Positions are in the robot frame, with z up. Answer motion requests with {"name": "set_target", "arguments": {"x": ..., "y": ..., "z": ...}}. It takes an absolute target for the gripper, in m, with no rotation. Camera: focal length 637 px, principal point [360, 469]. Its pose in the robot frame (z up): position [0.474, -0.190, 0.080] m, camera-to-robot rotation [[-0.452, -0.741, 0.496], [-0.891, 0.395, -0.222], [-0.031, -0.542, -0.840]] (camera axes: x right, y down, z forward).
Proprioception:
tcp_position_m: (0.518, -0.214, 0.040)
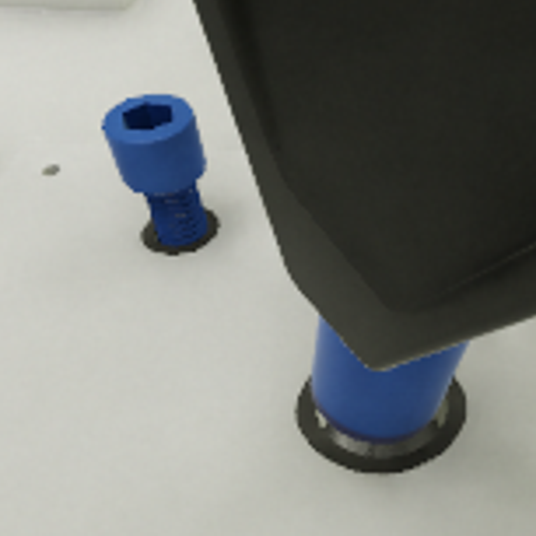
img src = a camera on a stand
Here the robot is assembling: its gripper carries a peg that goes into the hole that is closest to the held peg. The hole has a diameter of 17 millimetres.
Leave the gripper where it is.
{"name": "set_target", "arguments": {"x": 0.518, "y": -0.214, "z": 0.040}}

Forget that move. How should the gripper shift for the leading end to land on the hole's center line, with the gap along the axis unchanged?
{"name": "set_target", "arguments": {"x": 0.519, "y": -0.215, "z": 0.040}}
